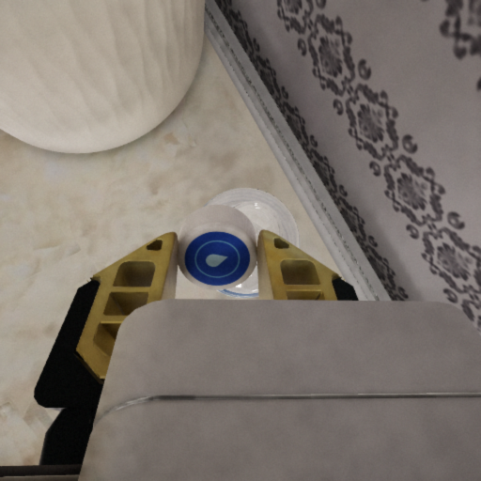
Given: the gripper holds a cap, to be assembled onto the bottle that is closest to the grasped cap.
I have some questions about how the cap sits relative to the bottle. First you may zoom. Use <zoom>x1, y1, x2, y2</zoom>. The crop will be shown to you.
<zoom>120, 120, 340, 340</zoom>
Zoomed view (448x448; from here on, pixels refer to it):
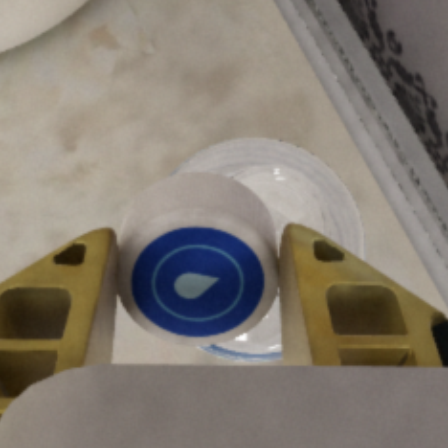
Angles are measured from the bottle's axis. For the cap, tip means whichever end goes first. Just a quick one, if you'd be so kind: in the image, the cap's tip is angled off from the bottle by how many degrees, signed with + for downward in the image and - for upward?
-37°
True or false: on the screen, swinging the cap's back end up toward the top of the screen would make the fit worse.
False
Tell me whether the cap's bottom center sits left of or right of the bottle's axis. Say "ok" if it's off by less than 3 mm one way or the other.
Left
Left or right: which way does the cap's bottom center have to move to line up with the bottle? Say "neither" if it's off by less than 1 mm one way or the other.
Right
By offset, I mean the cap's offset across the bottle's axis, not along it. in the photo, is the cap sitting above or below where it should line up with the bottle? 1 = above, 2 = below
2
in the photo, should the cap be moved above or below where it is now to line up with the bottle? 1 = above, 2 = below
1
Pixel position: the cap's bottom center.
(198, 241)
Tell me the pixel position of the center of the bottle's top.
(270, 224)
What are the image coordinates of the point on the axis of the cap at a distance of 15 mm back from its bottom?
(197, 283)
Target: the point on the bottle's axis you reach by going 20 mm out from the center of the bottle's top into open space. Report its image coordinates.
(280, 210)
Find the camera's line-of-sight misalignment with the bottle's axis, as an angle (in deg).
9°
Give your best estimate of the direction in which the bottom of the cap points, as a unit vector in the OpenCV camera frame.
[-0.05, -0.52, 0.86]
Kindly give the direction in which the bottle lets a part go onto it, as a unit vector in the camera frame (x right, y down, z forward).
[-0.06, 0.11, 0.99]
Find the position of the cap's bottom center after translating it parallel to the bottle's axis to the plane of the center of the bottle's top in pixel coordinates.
(198, 247)
